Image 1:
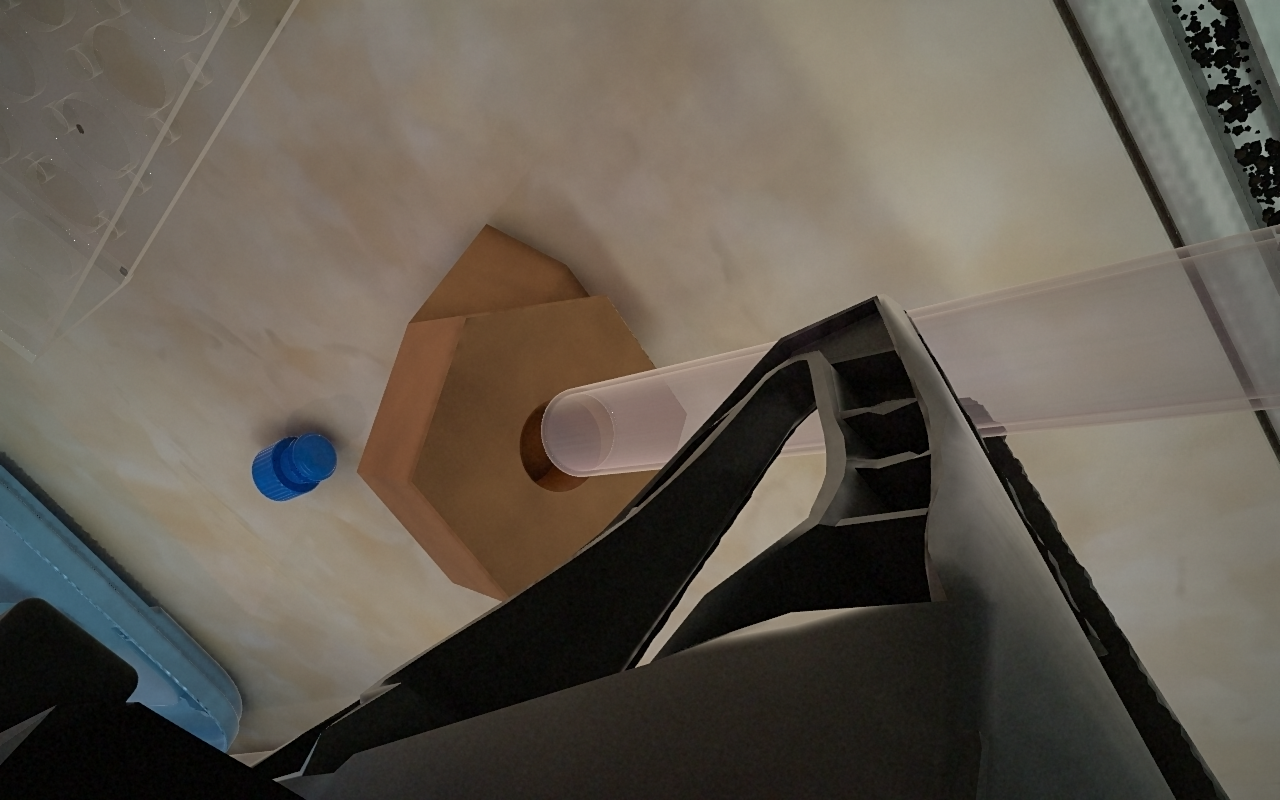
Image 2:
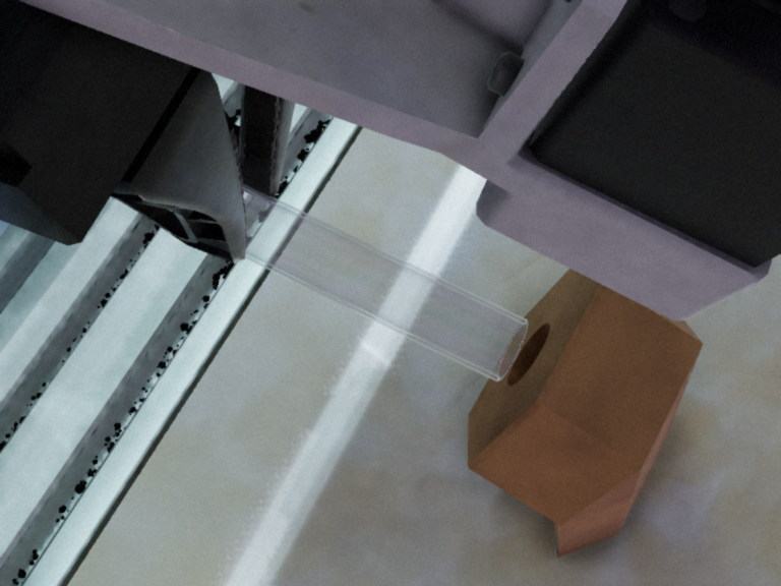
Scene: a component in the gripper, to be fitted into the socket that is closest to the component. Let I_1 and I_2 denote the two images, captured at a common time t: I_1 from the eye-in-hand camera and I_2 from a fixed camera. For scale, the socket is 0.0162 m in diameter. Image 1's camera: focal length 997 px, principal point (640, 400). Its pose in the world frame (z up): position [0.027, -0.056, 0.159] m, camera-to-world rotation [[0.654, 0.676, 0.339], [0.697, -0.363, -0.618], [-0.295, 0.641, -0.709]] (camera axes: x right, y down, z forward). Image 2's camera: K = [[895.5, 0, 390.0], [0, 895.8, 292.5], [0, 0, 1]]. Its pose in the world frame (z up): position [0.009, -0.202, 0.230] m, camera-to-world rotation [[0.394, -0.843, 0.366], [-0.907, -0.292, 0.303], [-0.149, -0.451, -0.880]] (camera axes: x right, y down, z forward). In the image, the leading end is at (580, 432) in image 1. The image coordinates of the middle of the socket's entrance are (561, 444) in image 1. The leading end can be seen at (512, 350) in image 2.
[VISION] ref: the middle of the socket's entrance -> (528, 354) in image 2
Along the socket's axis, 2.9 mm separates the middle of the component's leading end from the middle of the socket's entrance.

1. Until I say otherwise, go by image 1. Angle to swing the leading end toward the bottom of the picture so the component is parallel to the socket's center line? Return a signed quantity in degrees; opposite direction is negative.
-7
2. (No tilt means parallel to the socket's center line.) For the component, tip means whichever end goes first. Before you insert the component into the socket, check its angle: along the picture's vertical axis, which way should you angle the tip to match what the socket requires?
Up
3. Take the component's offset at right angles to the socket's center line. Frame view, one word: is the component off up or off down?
up
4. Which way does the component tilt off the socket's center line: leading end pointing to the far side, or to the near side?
Far side
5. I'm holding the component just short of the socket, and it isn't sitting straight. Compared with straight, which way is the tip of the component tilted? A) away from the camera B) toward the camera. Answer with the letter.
A
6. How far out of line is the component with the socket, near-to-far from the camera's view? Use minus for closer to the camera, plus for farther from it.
+1.8 mm
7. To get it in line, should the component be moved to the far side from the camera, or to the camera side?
To the camera side, 1.8 mm.
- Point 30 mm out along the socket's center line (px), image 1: (664, 453)
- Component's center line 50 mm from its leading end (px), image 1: (773, 400)
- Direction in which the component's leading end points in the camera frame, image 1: [-0.55, 0.11, 0.83]
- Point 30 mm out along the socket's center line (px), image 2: (412, 280)
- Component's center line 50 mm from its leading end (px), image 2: (308, 251)
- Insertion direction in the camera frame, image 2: [0.84, 0.54, 0.06]
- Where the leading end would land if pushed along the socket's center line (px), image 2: (523, 357)
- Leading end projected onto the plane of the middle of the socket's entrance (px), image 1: (571, 431)
